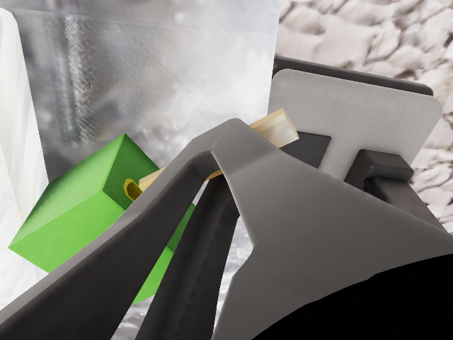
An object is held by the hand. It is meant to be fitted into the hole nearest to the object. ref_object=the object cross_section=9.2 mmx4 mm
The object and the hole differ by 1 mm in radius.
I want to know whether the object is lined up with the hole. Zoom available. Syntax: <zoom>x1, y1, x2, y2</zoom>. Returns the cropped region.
<zoom>90, 140, 190, 240</zoom>
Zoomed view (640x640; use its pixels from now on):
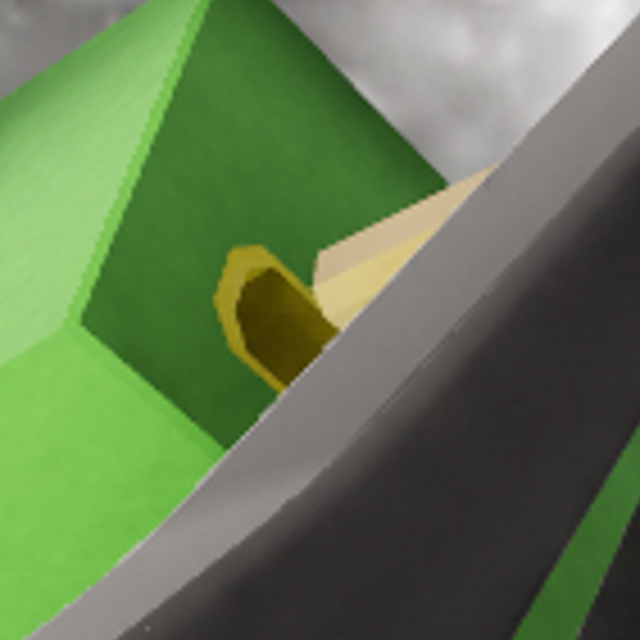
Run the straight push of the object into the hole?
No. Swing the object's tail end 4° toward the top of the picture and 5° to the far side, pivoting on its leading end. Roll it 9° clockwise, as seen from its tail end. Then guide it straight in.
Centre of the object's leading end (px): (386, 326)
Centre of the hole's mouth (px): (328, 370)
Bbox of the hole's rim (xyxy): [234, 268, 413, 471]
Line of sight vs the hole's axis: 59°
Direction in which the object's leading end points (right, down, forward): [-0.85, 0.39, 0.36]
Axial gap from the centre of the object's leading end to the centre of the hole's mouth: 4 mm
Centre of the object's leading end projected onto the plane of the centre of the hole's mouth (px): (326, 360)
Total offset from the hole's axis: 1 mm
